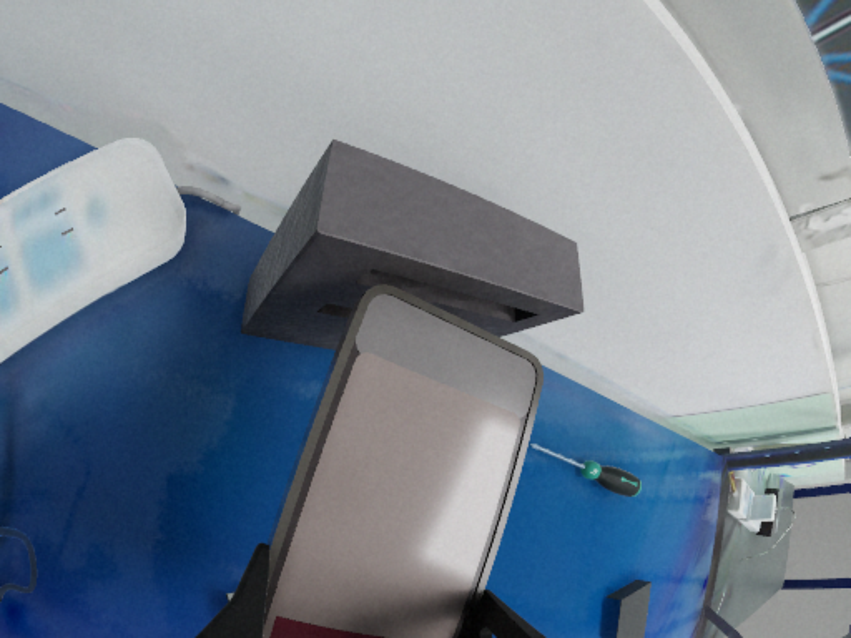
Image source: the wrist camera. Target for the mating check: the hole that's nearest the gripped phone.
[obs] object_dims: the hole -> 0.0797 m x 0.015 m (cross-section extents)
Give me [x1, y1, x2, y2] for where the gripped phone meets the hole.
[170, 108, 700, 638]
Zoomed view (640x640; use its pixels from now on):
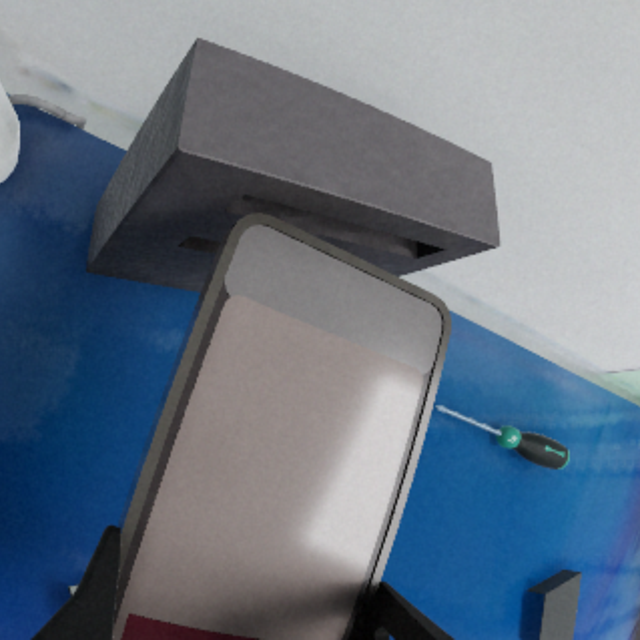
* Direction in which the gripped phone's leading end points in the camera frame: [0.30, -0.89, 0.35]
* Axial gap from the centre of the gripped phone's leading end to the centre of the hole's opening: 12.5 mm

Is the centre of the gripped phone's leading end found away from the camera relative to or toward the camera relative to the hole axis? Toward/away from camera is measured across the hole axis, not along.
Toward

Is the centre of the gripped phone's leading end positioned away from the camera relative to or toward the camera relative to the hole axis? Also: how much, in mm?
Toward, 7.4 mm
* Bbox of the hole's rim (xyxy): [223, 194, 445, 258]
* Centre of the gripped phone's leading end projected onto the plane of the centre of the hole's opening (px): (351, 223)
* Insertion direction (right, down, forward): [0.03, -0.96, 0.29]
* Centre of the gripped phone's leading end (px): (351, 262)

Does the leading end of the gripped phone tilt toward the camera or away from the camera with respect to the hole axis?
Away

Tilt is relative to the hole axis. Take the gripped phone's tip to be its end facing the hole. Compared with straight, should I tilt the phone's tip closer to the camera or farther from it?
Closer to the camera.
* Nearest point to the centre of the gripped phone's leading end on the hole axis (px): (345, 268)
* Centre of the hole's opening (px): (345, 231)
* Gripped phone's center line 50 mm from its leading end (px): (301, 423)

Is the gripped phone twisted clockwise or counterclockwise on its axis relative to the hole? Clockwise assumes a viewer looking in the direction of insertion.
Counterclockwise
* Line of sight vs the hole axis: 70°
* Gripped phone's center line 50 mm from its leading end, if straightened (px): (348, 430)
